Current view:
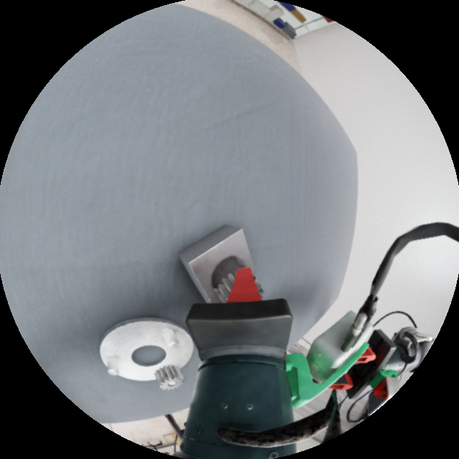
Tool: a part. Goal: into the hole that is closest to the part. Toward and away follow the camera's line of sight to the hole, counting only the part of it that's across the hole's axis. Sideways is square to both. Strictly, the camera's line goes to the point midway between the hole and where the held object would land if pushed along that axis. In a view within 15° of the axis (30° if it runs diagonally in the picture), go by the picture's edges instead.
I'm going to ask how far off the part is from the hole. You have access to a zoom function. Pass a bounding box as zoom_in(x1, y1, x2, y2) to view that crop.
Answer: zoom_in(190, 220, 290, 320)
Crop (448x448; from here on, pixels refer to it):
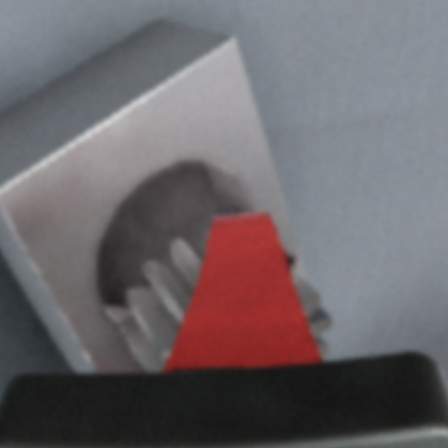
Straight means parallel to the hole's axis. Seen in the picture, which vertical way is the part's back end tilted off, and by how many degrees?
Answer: Down, 11.3°
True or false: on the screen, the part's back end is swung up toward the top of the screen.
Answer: False
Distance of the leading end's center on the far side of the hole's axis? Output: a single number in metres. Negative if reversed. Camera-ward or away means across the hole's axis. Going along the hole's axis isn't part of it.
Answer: +0.0078
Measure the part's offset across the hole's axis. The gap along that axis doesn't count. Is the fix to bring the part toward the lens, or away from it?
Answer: Toward the lens, 7.8 mm.
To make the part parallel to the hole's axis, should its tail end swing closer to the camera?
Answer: No
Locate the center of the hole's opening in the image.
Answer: [178, 250]
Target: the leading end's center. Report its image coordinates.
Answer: [203, 304]
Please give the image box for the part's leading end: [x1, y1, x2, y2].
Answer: [120, 227, 279, 372]
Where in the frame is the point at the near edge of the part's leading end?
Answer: [144, 262]
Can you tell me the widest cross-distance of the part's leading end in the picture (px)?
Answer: 173 px
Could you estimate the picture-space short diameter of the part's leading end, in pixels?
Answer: 129 px
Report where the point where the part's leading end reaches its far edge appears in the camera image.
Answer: [254, 339]
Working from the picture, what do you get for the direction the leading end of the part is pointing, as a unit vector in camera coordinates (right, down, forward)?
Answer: [-0.36, -0.22, 0.91]
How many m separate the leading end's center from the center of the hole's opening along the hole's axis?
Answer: 0.0098 m
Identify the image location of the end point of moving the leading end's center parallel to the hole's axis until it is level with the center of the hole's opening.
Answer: [179, 287]
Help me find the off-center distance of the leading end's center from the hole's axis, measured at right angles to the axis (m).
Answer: 0.0110 m
